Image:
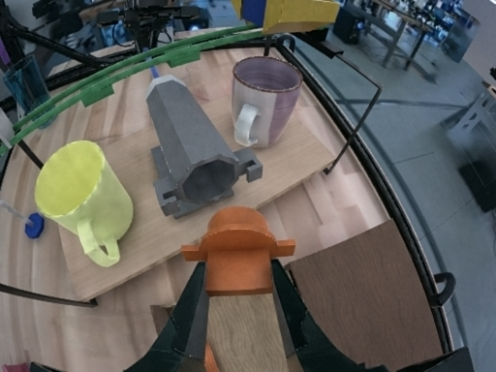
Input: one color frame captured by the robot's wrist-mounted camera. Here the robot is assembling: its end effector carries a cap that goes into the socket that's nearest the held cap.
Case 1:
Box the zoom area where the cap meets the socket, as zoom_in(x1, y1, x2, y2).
zoom_in(120, 110, 330, 320)
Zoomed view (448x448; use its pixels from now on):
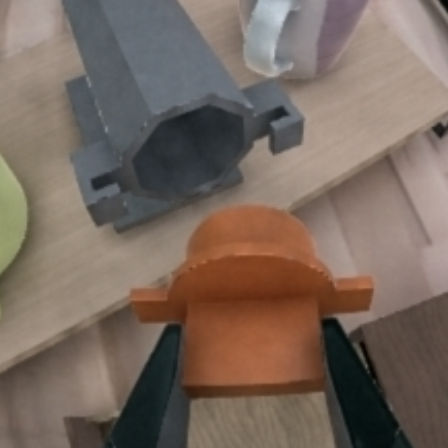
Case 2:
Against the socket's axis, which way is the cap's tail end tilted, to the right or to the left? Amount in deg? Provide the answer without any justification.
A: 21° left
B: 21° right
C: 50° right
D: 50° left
A
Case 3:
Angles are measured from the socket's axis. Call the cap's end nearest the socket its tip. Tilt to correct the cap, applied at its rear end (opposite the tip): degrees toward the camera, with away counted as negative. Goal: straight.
-20°
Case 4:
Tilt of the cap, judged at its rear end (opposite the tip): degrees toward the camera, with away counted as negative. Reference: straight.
20°
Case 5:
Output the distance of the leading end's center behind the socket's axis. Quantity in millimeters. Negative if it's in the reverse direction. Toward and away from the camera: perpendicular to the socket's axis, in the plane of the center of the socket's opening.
+0.8
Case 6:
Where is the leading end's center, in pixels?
[250, 247]
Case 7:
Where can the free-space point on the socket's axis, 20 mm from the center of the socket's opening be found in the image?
[215, 197]
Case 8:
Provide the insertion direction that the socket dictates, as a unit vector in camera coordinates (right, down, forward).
[-0.47, -0.71, 0.53]
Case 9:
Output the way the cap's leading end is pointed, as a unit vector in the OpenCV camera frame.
[-0.05, -0.63, 0.78]
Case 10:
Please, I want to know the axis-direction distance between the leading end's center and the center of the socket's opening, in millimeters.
40.5 mm
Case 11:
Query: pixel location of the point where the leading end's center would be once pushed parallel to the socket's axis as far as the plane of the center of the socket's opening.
[197, 151]
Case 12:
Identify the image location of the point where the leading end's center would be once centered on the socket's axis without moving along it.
[243, 249]
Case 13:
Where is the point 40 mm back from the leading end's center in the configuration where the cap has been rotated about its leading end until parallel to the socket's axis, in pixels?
[319, 363]
